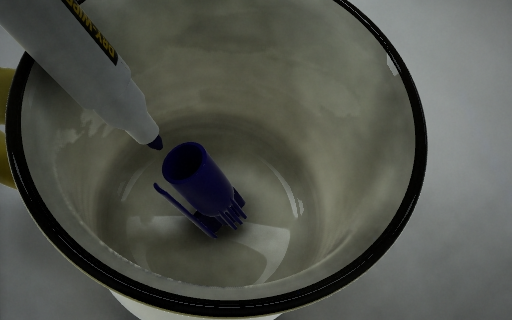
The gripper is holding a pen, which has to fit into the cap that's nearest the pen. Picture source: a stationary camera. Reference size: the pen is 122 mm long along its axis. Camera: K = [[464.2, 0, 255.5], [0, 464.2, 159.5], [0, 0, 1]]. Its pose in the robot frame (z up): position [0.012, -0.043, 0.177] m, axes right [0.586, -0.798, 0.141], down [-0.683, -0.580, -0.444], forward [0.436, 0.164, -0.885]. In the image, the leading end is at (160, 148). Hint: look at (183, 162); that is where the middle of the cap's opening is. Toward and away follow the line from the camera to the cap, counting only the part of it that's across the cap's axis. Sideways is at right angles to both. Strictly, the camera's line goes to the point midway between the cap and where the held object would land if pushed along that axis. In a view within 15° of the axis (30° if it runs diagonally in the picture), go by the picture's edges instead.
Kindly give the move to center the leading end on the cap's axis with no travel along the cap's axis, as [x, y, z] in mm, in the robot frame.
[2.1, -0.5, 0.7]

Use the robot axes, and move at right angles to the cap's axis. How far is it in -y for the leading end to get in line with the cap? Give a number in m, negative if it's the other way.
0.000

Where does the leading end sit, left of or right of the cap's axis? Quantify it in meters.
Left, 0.002 m

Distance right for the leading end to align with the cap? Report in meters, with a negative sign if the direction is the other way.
0.002

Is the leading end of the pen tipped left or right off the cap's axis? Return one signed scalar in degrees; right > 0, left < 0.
-1

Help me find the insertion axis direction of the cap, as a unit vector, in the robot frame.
[0.18, -0.45, -0.87]

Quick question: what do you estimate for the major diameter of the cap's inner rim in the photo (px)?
42 px

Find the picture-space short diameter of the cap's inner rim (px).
30 px

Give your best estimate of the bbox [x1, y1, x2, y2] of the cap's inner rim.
[164, 144, 202, 180]

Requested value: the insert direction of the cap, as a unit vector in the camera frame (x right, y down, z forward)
[0.34, 0.52, 0.78]

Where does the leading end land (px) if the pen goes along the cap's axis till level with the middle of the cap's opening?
(177, 166)

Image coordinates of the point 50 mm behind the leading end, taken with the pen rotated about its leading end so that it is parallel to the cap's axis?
(42, 20)
